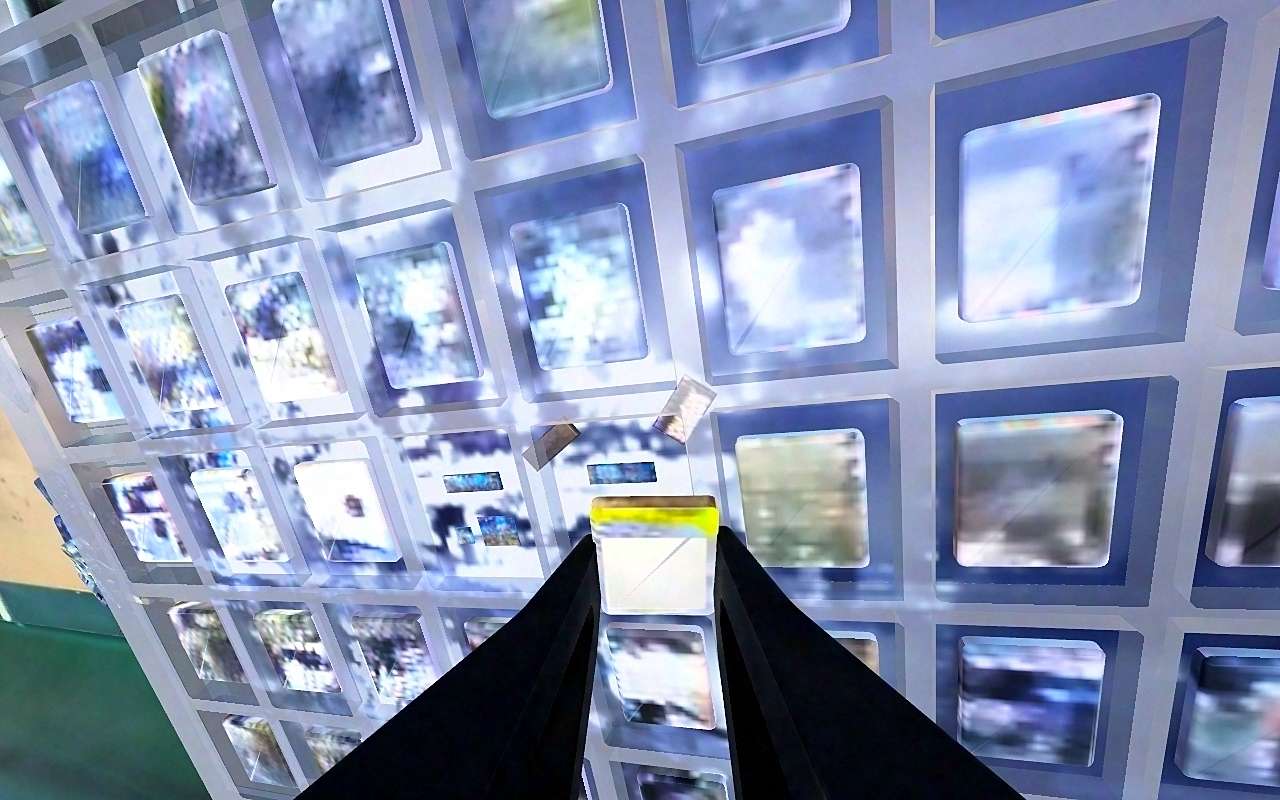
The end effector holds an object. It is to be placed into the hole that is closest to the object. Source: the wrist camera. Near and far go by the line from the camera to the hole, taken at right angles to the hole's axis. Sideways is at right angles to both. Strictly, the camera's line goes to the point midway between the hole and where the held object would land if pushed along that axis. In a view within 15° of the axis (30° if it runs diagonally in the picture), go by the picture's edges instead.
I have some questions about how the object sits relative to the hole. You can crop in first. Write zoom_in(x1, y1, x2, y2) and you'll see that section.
zoom_in(420, 280, 940, 800)
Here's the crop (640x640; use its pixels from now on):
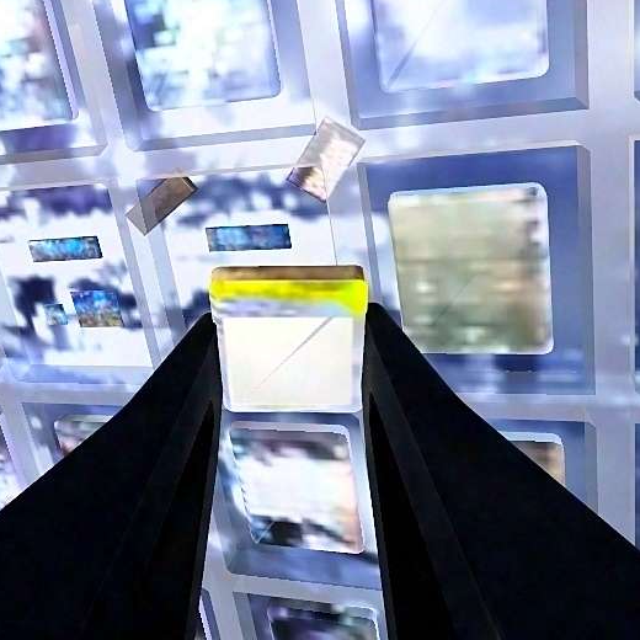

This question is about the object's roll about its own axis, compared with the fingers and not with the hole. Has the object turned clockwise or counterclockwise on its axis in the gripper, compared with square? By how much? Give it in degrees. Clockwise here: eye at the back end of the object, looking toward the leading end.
1° counterclockwise

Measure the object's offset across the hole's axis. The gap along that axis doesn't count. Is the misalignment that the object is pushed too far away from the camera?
Yes

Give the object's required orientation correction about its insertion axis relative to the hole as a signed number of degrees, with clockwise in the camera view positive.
-8°

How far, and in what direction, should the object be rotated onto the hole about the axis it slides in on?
8 degrees counterclockwise

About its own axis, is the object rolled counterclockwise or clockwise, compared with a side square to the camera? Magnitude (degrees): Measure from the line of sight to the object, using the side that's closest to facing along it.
3° counterclockwise

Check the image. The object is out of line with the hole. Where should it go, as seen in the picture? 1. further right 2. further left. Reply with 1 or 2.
2

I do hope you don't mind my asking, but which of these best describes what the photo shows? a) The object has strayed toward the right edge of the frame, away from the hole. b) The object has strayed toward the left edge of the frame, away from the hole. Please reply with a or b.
a

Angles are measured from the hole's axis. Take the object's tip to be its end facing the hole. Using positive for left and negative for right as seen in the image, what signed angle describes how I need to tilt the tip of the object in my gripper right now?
-14°

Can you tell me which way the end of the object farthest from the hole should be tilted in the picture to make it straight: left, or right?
Left

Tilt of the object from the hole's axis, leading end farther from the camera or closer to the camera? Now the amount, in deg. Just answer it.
7° closer

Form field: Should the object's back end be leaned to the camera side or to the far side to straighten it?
The back end should be leaned 7° to the camera side.

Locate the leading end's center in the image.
[291, 331]

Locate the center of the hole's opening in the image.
[245, 286]

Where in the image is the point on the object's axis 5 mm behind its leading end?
[290, 353]

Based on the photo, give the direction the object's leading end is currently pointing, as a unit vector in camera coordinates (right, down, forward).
[0.04, -0.49, 0.87]

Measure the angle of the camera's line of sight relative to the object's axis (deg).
46

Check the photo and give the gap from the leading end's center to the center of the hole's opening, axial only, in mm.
5.8

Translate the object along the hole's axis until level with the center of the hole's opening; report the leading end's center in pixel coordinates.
[297, 314]

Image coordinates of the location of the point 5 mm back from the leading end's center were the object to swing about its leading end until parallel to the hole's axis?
[285, 348]
